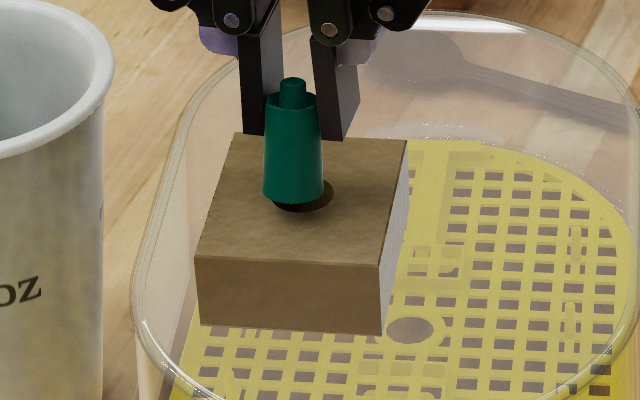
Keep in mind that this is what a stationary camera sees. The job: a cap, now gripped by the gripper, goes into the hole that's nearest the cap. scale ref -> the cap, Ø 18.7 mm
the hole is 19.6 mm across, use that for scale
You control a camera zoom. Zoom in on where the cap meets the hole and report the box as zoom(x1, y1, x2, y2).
zoom(160, 0, 430, 270)
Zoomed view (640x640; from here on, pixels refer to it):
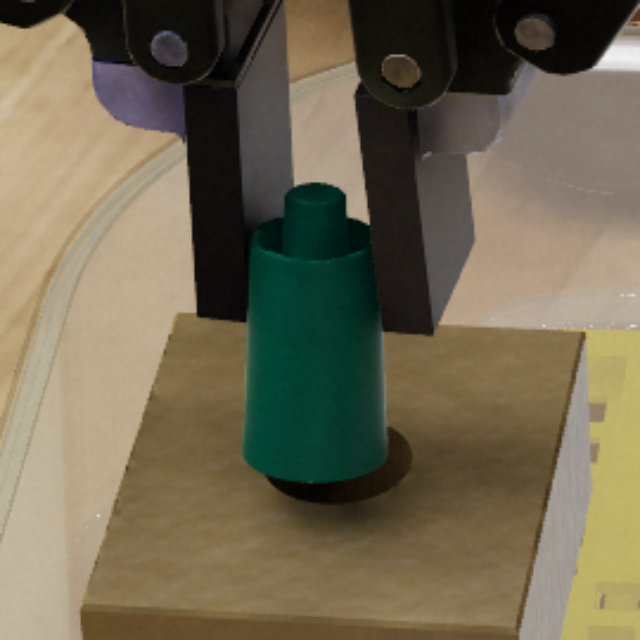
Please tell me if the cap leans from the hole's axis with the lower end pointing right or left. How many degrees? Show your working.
Lower end at [314, 453]
30 mm back along its center line: [315, 237]
If it were straight, that would be at [301, 259]
The difference has a component of 15.7 px right
At about 7.93 px/mm, that's 15.7 / 7.93 = 2.0 mm
Its back end leans asin(2.0 / 30) = 4° that way, so its lower end points left
So: 4 deg left
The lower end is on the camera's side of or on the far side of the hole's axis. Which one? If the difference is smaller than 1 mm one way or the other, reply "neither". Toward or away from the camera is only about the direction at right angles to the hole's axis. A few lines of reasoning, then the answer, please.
Lower end at [314, 453], hole at [337, 459]
Gap along the axis ≈ 6.9 mm
Pushed straight in, it lands at [317, 496]
Its miss has a component of 35.4 px towards the camera
Scale that way ≈ 4.49 px/mm
Offset = 35.4 / 4.49 = 7.9 mm
So: camera's side
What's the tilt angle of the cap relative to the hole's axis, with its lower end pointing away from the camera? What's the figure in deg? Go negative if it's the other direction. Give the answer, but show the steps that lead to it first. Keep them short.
If it were straight, the cap would be seen about 54° from end-on
It's seen about 66° from end-on
Its back end leans 66 - 54 = 12° away from the camera, so its lower end points towards the camera
So: -12
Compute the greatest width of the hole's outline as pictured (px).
150
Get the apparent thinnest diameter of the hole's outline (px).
87
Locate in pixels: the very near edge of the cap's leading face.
[317, 483]
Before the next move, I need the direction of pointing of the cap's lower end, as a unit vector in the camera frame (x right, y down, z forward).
[-0.01, 0.91, 0.42]
